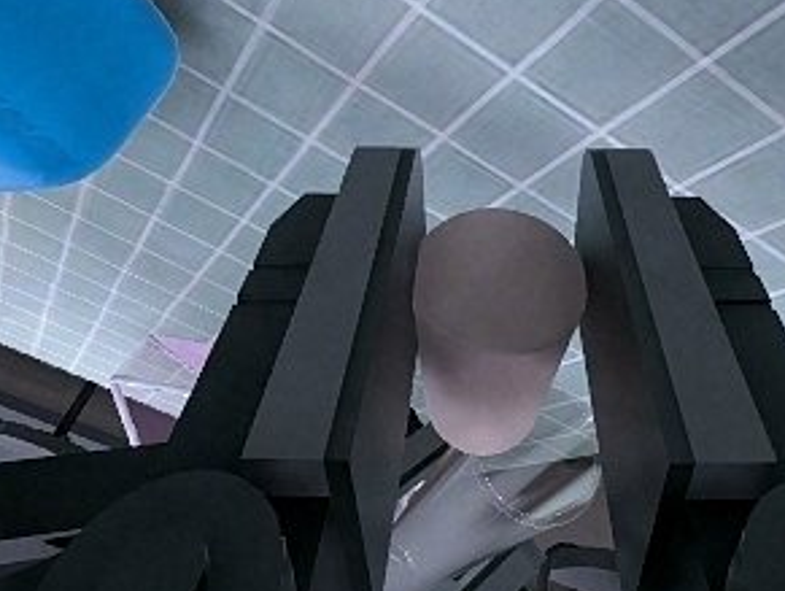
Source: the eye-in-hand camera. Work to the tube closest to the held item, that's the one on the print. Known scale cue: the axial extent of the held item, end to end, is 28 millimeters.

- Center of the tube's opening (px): [538, 443]
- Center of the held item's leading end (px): [482, 397]
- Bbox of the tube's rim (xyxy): [479, 380, 596, 514]
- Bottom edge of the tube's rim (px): [541, 515]
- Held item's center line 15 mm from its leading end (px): [490, 336]
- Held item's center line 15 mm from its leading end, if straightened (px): [509, 359]
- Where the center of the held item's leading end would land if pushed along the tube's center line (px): [476, 405]

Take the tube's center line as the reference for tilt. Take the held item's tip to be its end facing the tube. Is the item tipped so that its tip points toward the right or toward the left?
Its tip points toward the right.

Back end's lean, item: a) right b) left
b

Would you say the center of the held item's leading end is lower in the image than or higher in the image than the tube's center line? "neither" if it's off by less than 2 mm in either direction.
Higher

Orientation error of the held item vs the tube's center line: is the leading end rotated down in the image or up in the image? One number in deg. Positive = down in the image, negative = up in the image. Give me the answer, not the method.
11

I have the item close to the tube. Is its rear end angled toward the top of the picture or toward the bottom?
Top
